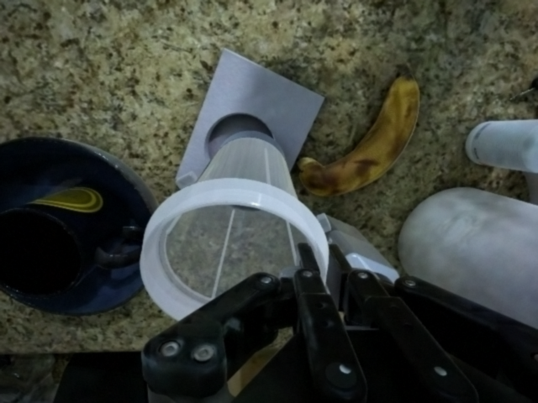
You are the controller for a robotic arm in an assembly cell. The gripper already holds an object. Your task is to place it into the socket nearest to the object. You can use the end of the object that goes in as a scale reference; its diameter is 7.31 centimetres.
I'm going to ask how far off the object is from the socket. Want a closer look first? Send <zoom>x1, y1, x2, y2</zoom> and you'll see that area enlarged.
<zoom>100, 40, 340, 280</zoom>
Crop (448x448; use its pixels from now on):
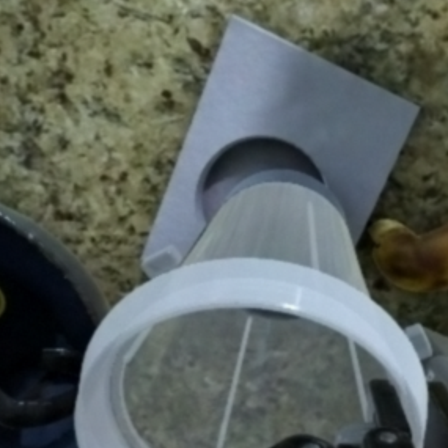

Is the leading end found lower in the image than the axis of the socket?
Yes

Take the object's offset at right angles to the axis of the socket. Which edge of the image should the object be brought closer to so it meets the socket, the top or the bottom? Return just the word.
top

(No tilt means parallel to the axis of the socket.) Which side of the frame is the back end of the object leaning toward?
Left

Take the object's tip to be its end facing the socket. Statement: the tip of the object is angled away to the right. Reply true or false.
true

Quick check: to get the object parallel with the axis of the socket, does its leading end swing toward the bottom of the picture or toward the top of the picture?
Down

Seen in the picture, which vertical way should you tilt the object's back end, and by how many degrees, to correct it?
Up, 16°

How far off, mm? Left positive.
-11.1 mm
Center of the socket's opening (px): (262, 206)
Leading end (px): (282, 232)
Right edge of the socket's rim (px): (330, 206)
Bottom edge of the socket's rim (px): (264, 272)
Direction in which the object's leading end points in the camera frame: [0.00, -0.50, 0.87]
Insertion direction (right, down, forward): [-0.04, -0.25, 0.97]

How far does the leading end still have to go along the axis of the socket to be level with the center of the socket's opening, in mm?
Unclear from nearly end-on: probably 0 to 23 mm. A look from the side would help.
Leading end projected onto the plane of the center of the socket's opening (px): (282, 229)
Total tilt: 16°
